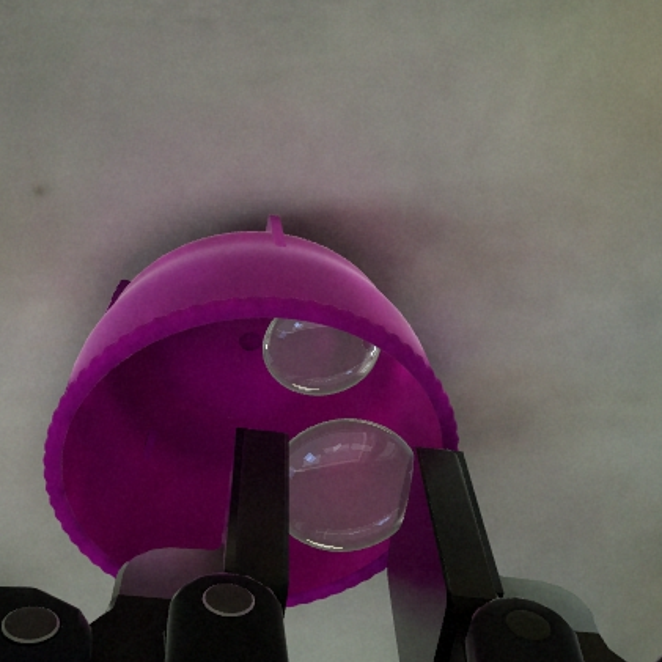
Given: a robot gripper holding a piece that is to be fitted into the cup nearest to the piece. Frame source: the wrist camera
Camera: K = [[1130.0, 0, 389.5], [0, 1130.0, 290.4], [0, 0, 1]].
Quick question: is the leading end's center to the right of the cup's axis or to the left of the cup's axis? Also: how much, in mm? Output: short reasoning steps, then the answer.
Leading end at (344, 476), cup at (256, 474)
Gap along the axis ≈ 1.8 mm
Pushed straight in, it lands at (342, 468)
Its miss has a component of 86.1 px right
Scale that way ≈ 6.92 px/mm
Offset = 86.1 / 6.92 = 12.4 mm
Final answer: 12.4 mm right
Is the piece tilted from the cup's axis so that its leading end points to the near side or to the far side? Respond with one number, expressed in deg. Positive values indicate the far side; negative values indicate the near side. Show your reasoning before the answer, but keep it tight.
If it were straight, the piece would be seen about 43° from end-on
It's seen about 32° from end-on
Its back end leans 43 - 32 = 11° to the near side, so its leading end points to the far side
Final answer: +11
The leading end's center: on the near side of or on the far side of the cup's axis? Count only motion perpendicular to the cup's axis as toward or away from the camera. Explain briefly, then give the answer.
Leading end at (344, 476), cup at (256, 474)
Gap along the axis ≈ 1.8 mm
Pushed straight in, it lands at (342, 468)
Its miss has a component of 3.5 px to the far side
Scale that way ≈ 5.12 px/mm
Offset = 3.5 / 5.12 = 0.7 mm
Final answer: Far side
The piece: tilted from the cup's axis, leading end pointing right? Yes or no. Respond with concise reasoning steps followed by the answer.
Leading end at (344, 476)
10 mm back along its center line: (347, 515)
If it were straight, that would be at (351, 526)
The difference has a component of 2.8 px left
At about 7.32 px/mm, that's 2.8 / 7.32 = 0.4 mm
Its back end leans asin(0.4 / 10) = 2° that way, so its leading end points right
Final answer: Yes
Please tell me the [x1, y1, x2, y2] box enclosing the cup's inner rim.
[60, 319, 441, 604]
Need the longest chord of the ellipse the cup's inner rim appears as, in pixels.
381
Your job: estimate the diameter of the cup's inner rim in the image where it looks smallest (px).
282
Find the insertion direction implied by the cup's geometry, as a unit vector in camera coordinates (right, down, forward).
[-0.13, -0.55, 0.82]
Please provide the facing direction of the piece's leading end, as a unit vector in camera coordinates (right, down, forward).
[-0.09, -0.38, 0.92]
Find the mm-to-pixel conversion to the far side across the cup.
5.2
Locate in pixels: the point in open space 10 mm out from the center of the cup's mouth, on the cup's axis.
(259, 524)
